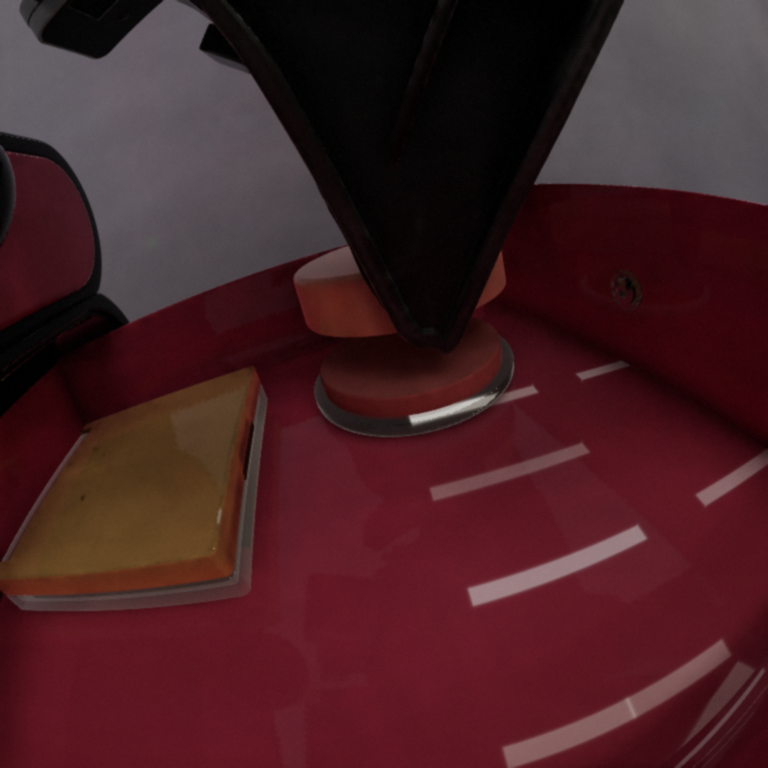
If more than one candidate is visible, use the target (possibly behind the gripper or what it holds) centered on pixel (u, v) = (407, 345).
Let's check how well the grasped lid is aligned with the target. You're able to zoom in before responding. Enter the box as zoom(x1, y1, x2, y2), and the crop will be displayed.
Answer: zoom(200, 140, 590, 530)
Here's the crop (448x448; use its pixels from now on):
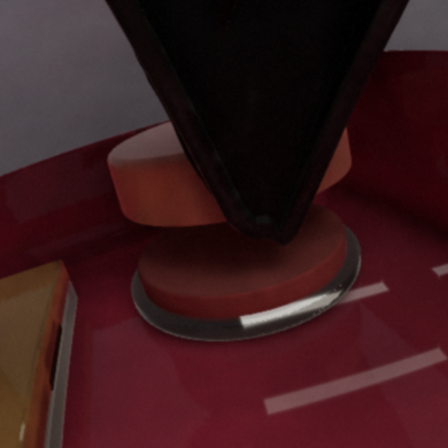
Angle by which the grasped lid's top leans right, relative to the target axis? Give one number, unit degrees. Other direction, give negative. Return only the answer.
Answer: -1
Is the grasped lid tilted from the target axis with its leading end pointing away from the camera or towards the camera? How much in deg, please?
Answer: Away, 1 deg
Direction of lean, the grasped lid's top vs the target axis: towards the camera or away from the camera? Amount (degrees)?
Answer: Towards, 1 deg
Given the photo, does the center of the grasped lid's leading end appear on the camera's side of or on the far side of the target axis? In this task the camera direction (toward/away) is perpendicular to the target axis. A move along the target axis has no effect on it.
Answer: Far side
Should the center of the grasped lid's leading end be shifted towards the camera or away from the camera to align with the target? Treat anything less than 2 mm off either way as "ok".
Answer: Towards
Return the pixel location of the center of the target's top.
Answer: (238, 236)
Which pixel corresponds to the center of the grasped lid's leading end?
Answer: (234, 175)
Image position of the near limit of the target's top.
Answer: (248, 290)
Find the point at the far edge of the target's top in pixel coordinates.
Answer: (232, 201)
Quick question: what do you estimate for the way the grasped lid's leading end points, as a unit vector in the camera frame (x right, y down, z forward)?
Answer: [0.23, 0.84, 0.49]
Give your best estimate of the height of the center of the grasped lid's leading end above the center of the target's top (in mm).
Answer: 12 mm
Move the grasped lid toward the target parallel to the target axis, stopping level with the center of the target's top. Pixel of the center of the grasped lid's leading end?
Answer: (243, 219)
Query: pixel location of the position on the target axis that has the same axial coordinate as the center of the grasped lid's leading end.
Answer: (228, 189)
